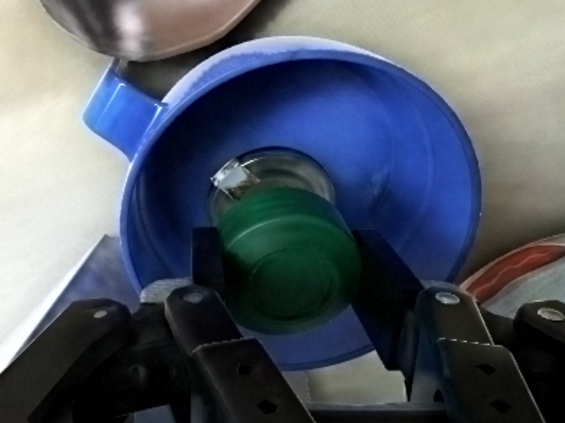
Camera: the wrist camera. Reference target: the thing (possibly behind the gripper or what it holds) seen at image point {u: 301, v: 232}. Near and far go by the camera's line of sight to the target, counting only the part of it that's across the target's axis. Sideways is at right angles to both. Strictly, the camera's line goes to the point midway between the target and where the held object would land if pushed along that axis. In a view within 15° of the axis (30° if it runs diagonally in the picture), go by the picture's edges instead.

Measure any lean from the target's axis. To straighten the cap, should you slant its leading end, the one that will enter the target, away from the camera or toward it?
away
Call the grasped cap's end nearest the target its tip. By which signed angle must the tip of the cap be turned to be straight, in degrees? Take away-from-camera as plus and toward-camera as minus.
+4°
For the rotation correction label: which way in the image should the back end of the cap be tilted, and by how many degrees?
Right, 2°
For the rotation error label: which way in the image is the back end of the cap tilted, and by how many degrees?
Left, 2°
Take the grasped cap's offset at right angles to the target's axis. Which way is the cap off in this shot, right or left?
It's off to the left.
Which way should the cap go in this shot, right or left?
It should go right.
